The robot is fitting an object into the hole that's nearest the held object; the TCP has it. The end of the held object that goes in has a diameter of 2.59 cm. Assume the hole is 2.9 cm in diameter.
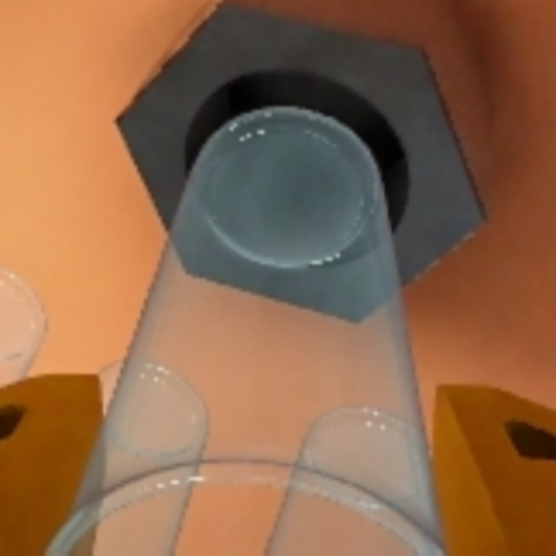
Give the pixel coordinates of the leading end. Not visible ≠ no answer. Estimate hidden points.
(286, 190)
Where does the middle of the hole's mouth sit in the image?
(294, 172)
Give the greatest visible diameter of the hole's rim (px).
232
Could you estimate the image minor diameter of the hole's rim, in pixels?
190
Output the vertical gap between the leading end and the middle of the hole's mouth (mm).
3.8
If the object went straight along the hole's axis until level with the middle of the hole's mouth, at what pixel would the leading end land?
(292, 172)
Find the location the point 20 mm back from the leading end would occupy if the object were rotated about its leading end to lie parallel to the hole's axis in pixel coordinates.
(243, 301)
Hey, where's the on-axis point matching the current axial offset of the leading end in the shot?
(287, 189)
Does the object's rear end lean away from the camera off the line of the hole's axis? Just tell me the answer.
no
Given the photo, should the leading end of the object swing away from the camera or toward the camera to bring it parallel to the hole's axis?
toward
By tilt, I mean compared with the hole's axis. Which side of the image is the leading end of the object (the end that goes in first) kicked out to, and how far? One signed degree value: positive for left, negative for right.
10°
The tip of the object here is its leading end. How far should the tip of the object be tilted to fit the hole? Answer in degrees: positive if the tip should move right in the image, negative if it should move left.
+10°
